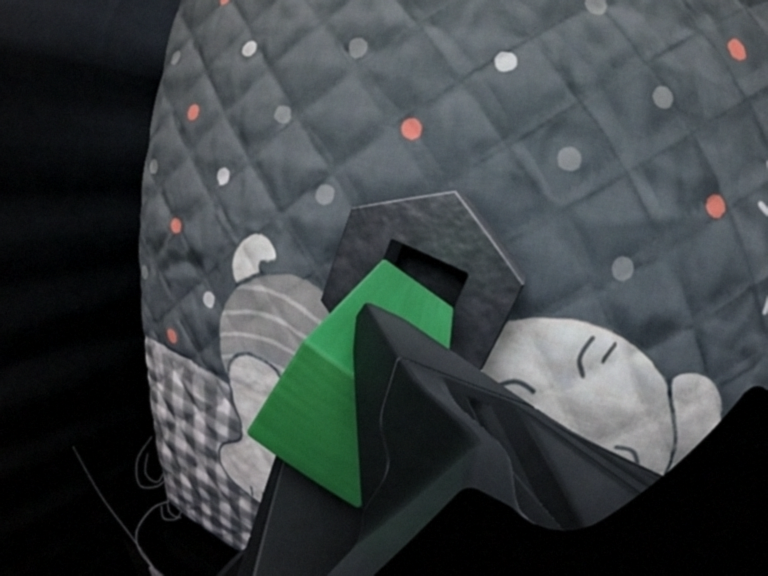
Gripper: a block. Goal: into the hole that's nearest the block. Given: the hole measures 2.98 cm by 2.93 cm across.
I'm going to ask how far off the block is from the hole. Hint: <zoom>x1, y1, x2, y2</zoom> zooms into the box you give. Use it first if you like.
<zoom>150, 150, 490, 490</zoom>
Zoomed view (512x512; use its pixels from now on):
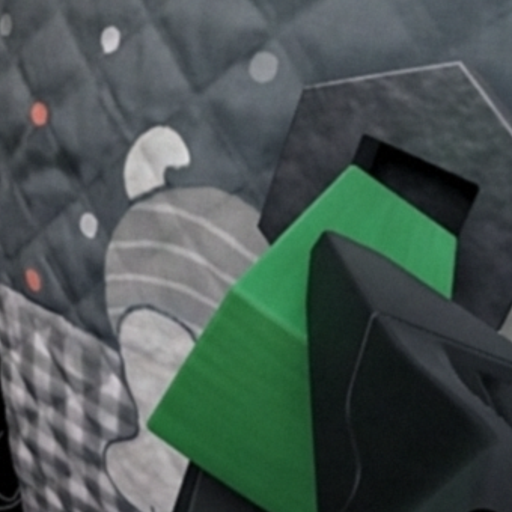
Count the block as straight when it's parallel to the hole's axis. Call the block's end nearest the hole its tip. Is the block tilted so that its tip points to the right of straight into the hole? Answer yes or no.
no
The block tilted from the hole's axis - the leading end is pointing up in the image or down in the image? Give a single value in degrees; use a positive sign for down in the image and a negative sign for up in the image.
-5
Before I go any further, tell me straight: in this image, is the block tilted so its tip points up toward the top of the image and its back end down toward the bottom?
Yes
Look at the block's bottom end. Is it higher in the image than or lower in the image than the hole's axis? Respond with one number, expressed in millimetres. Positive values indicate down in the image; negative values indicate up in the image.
+6.1
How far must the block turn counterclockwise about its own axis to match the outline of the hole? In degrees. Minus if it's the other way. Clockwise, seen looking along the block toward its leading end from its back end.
+14
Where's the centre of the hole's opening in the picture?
(397, 216)
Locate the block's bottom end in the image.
(370, 248)
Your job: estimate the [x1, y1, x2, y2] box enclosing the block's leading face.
[287, 162, 458, 327]
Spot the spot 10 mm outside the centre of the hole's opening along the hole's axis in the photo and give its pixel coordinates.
(384, 225)
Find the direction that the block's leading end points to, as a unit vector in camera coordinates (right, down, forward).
[0.20, -0.27, 0.94]
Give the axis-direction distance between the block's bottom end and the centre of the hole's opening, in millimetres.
8.2 mm
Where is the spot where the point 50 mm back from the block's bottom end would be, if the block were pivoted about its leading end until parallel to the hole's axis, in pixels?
(258, 329)
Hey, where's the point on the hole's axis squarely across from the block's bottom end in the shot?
(386, 223)
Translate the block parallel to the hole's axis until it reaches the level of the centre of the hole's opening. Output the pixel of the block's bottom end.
(381, 240)
